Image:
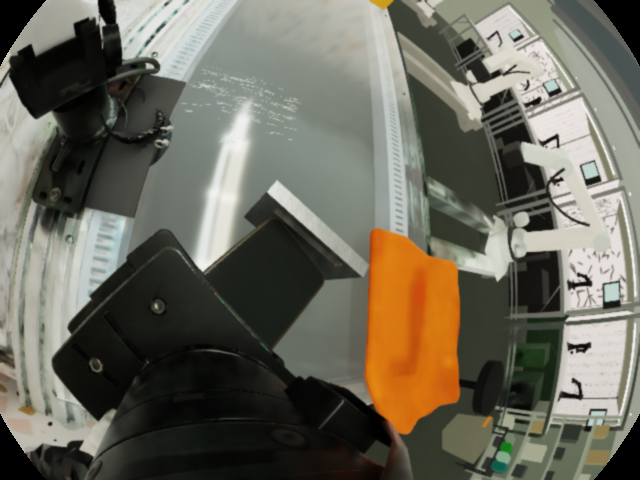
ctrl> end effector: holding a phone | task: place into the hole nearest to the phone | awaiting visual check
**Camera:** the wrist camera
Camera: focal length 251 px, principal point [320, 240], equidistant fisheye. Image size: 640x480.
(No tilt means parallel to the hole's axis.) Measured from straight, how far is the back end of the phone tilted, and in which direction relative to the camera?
15°, toward the camera
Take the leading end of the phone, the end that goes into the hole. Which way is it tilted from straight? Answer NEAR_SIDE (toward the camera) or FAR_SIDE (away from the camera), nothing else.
FAR_SIDE
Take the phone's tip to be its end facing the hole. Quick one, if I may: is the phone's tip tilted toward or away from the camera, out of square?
Away
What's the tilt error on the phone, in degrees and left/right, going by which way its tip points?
8° right
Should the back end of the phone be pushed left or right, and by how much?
Right, 8°
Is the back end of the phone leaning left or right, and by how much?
Left, 8°
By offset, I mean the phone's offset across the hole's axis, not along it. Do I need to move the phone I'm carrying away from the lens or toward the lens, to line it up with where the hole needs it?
I need to move it toward the lens.
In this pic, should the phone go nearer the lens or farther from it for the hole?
Nearer
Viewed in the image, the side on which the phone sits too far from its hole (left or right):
Left
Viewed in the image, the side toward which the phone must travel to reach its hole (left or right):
Right
